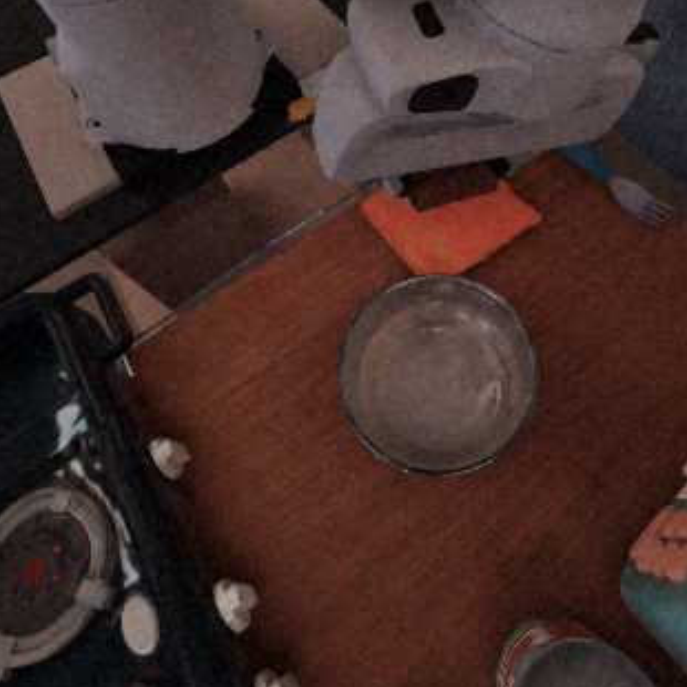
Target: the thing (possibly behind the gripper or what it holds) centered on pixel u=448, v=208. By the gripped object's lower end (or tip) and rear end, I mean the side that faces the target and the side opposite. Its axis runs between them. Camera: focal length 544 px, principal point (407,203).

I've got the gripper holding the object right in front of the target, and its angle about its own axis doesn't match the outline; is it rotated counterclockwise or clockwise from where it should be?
It's rotated 12° clockwise from where it should be.
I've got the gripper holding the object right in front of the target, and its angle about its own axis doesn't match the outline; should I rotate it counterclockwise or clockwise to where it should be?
Rotate it 12° counterclockwise.
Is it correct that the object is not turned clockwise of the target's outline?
No
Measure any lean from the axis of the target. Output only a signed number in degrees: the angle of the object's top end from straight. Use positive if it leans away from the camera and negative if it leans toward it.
8
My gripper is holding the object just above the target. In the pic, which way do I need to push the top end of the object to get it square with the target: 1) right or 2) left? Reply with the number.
2
